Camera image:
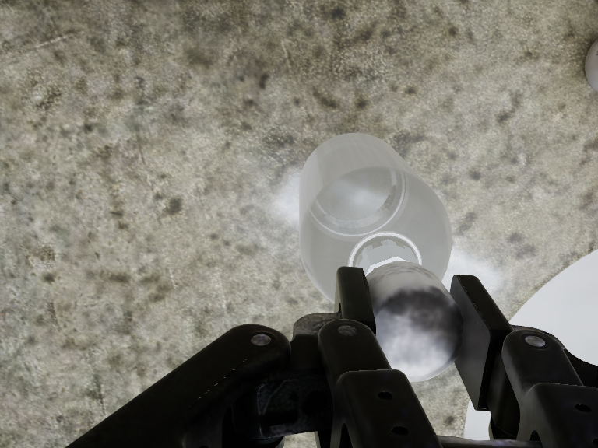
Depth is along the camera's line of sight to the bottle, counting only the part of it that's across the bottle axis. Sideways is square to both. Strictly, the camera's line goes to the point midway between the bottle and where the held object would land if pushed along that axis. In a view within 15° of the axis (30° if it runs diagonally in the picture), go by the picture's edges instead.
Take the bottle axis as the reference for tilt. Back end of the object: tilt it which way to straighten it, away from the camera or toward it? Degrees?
Away from the camera, 2.7°
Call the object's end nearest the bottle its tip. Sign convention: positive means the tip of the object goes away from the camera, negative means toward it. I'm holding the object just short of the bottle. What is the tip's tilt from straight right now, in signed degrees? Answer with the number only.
2.7
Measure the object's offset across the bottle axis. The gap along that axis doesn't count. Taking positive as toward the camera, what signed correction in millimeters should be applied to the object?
-2.8 mm
